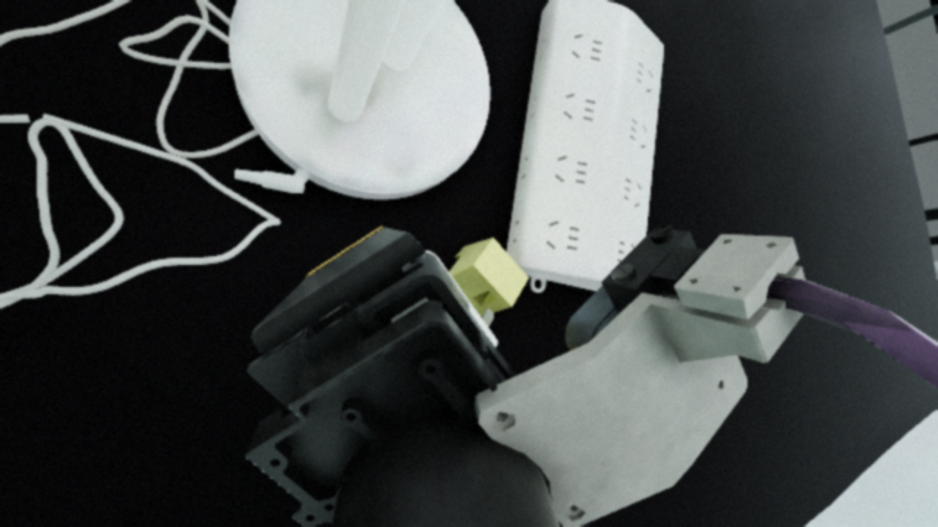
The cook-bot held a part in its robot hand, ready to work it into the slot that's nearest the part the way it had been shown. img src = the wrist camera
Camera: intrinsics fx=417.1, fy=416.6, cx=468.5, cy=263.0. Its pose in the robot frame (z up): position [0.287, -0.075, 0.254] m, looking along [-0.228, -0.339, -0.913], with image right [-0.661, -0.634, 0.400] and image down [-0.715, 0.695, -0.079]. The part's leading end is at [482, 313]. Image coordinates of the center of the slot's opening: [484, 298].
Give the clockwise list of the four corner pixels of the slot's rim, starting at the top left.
[472, 297], [488, 290], [497, 299], [480, 306]
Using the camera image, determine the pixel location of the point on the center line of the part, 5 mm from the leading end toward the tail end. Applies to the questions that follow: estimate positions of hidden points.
[478, 319]
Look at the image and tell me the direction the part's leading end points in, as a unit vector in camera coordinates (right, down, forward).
[0.41, -0.61, 0.68]
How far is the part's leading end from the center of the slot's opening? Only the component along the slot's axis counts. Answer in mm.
9.3 mm
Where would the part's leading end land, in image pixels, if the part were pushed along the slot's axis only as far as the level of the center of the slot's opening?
[489, 301]
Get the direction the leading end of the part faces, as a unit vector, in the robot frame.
[0.01, -0.91, -0.40]
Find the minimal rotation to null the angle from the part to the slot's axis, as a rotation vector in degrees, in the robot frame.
[-4, 0, 0]
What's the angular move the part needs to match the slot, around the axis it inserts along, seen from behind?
11.7 degrees counterclockwise
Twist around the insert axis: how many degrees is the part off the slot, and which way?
11.7°, clockwise
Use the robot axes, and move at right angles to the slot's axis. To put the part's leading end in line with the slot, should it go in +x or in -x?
+x
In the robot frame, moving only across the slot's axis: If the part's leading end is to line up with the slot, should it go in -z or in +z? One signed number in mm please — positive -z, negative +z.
1.2
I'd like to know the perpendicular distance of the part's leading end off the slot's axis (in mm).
3.2 mm
